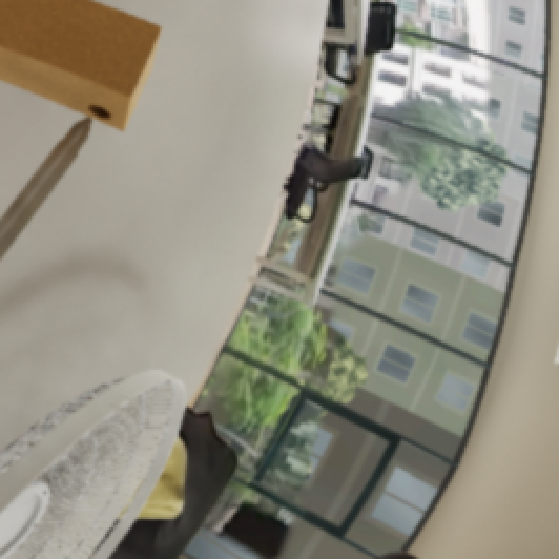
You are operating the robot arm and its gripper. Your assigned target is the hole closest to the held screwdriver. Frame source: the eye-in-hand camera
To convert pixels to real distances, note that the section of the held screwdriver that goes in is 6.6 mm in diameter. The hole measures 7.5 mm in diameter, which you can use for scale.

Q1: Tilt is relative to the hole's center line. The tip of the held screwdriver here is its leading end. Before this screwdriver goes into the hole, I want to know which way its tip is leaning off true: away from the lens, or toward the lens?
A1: Away from the lens
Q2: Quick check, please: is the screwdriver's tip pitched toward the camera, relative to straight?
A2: No
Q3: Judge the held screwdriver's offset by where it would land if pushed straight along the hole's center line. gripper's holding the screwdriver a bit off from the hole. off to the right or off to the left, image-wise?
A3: to the left
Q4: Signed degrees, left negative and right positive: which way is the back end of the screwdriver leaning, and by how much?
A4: -9°
